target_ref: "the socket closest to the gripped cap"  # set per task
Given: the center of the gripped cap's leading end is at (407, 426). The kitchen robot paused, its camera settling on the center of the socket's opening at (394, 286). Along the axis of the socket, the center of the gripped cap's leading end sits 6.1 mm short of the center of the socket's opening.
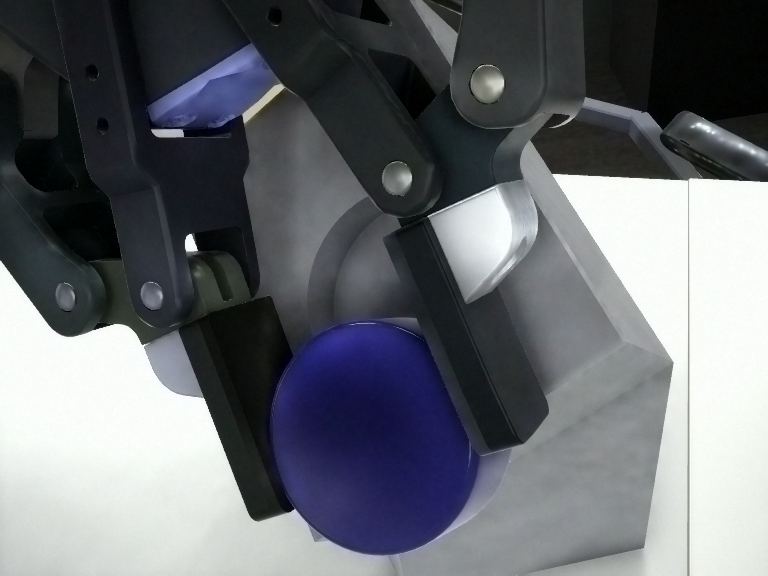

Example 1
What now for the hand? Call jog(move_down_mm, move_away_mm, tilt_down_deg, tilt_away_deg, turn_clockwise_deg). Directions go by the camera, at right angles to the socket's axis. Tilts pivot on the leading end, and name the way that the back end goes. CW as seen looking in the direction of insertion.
jog(-25.4, 13.6, -10, 6, 0)
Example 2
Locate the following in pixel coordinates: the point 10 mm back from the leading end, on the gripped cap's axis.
(382, 435)
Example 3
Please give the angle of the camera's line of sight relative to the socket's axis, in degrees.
33 degrees
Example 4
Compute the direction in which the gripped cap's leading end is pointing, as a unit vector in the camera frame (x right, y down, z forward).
[0.46, -0.02, 0.89]
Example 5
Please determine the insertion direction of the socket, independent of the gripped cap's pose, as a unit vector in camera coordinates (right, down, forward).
[0.52, 0.18, 0.84]
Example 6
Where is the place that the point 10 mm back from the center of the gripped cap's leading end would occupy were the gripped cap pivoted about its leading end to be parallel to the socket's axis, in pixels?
(379, 423)
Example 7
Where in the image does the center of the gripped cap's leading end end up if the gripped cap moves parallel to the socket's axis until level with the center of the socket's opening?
(423, 427)
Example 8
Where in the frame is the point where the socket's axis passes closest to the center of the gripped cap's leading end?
(378, 281)
